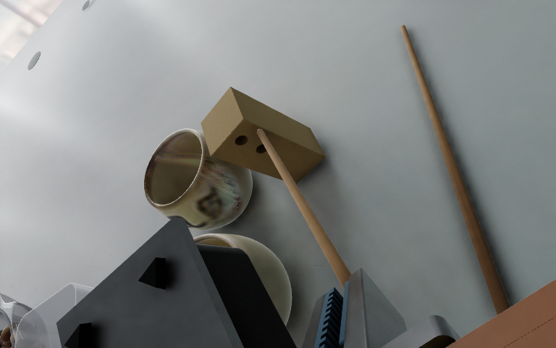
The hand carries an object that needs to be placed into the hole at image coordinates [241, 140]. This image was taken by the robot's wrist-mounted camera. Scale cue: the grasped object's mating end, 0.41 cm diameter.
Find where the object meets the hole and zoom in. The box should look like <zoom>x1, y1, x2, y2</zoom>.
<zoom>200, 80, 300, 180</zoom>
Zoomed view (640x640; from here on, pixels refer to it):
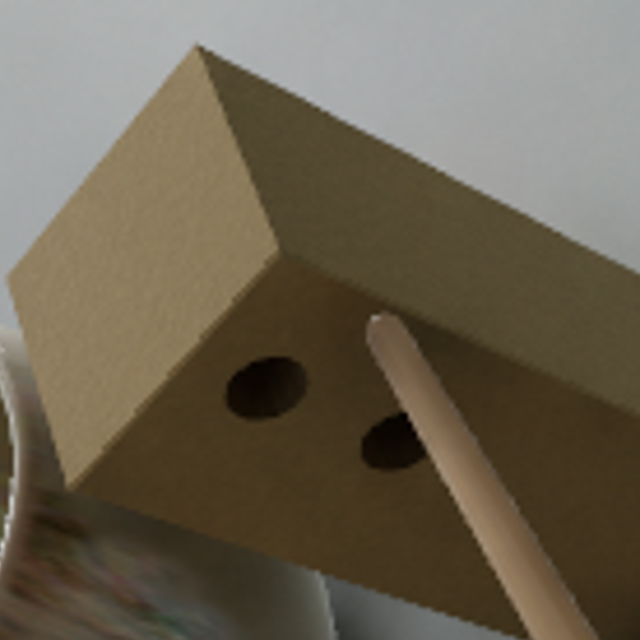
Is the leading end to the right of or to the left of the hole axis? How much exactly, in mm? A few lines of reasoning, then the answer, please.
Leading end at (379, 323), hole at (266, 389)
Gap along the axis ≈ 2.1 mm
Pushed straight in, it lands at (372, 308)
Its miss has a component of 128.7 px to the right
Scale that way ≈ 10.5 px/mm
Offset = 128.7 / 10.5 = 12.3 mm
Answer: 12.3 mm right
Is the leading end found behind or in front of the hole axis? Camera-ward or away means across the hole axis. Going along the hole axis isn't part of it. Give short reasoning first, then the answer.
Leading end at (379, 323), hole at (266, 389)
Gap along the axis ≈ 2.1 mm
Pushed straight in, it lands at (372, 308)
Its miss has a component of 35.6 px toward the viewer
Scale that way ≈ 7.27 px/mm
Offset = 35.6 / 7.27 = 4.9 mm
Answer: in front
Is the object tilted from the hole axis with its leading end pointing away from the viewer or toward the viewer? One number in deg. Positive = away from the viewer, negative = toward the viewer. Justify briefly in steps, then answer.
If it were straight, the object would be seen about 47° from end-on
It's seen about 41° from end-on
Its rear end leans 47 - 41 = 6° toward the viewer, so its leading end points away from the viewer
Answer: 6
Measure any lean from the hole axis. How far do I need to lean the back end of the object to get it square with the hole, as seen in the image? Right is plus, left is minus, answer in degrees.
-4°
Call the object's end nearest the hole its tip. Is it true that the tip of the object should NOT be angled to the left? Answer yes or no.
yes
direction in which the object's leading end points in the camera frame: [-0.37, -0.65, 0.67]
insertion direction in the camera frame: [-0.32, -0.74, 0.59]
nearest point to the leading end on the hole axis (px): (272, 404)
